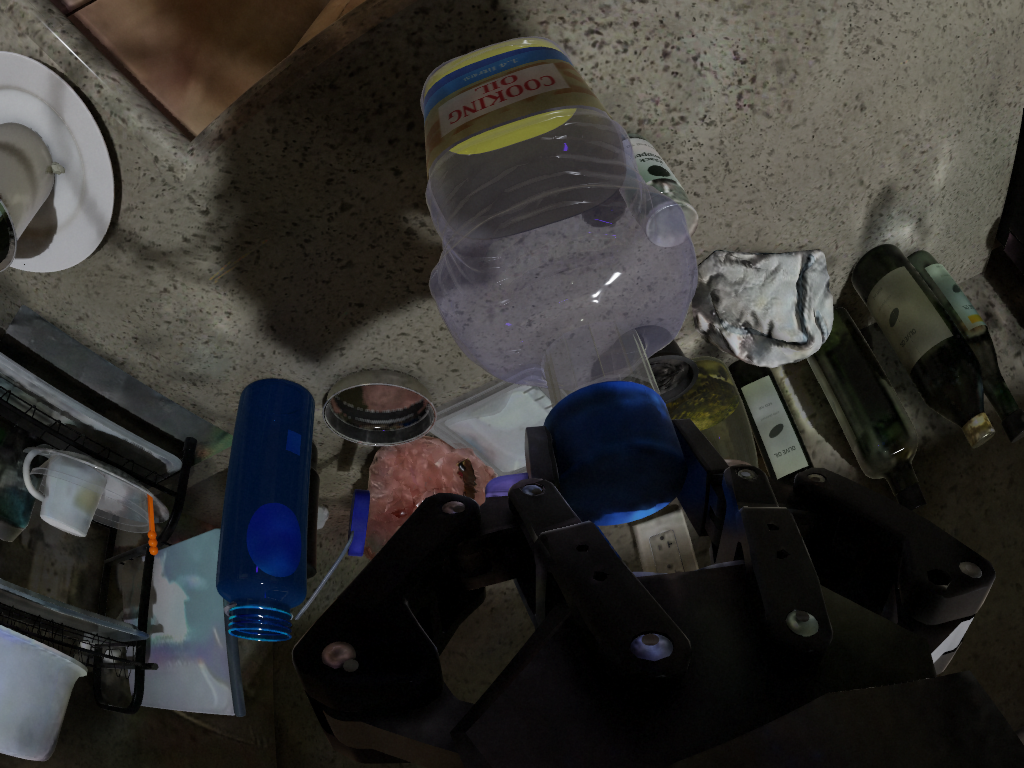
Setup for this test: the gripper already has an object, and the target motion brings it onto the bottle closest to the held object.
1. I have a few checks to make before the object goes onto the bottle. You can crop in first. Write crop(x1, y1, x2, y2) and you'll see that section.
crop(540, 310, 770, 540)
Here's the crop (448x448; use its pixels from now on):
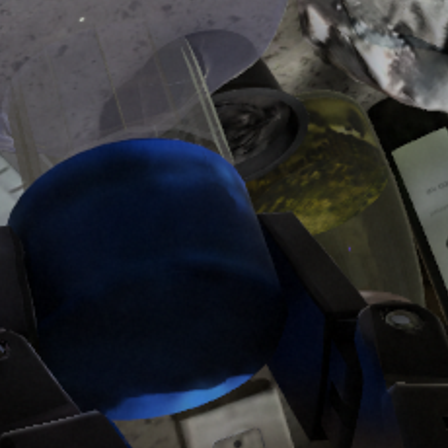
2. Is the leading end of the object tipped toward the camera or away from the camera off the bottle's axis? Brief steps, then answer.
If it were straight, the object would be seen about 61° from end-on
It's seen about 52° from end-on
Its rear end leans 61 - 52 = 9° toward the camera, so its leading end points away from the camera
Final answer: away
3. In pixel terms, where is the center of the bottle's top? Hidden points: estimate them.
(132, 189)
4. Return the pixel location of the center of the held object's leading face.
(126, 221)
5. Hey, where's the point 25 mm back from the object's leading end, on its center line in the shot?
(155, 346)
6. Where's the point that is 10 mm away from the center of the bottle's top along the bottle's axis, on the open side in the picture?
(145, 239)
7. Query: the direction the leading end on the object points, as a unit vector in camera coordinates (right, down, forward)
[-0.07, -0.71, 0.70]
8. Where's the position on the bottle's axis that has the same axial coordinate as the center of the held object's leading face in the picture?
(139, 217)
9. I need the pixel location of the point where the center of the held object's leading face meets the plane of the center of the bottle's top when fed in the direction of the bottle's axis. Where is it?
(118, 193)
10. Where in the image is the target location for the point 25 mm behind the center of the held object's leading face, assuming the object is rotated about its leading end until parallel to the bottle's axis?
(161, 356)
